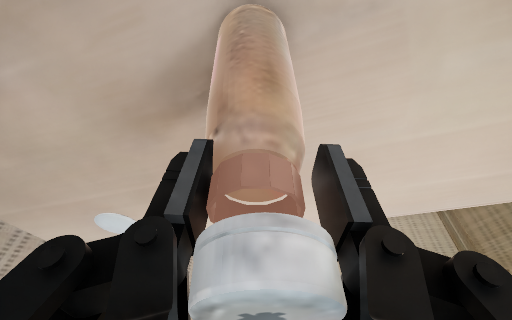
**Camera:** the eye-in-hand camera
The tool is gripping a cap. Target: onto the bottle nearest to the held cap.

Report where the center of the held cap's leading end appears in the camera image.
(264, 251)
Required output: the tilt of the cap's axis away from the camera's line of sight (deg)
64°
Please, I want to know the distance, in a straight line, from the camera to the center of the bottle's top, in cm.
8.6 cm
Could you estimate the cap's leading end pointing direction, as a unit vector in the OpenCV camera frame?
[0.00, -0.67, 0.74]
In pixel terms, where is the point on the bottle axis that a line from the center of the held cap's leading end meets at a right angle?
(255, 256)
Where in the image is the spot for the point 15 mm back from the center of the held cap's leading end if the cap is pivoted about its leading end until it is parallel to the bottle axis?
(264, 309)
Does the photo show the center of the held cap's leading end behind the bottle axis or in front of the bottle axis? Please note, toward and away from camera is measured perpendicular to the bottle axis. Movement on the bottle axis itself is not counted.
in front
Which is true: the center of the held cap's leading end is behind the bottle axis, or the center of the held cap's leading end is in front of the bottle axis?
in front
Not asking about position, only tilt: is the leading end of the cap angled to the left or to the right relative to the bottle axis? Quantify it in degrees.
left, 1°
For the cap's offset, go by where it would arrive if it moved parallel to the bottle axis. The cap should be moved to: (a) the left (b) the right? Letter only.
a
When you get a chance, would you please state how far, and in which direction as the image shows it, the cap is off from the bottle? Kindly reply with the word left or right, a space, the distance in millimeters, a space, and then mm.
right 3 mm
